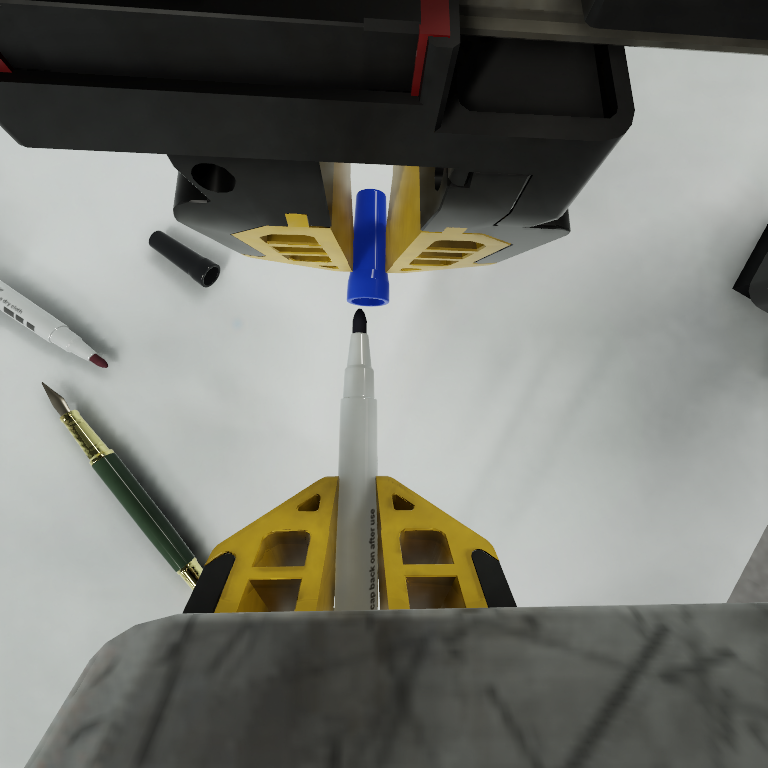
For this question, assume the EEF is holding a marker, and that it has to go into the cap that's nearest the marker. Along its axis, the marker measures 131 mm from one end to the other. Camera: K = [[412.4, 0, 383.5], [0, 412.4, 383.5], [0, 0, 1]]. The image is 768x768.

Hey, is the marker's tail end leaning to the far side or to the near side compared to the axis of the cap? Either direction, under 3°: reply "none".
near side
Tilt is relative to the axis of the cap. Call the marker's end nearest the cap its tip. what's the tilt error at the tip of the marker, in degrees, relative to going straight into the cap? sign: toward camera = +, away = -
-9°
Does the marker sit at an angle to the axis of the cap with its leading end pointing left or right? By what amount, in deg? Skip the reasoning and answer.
1° left
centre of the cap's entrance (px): [367, 302]
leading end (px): [359, 308]
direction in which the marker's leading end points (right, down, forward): [0.00, -0.98, 0.17]
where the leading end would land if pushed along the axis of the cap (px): [360, 300]
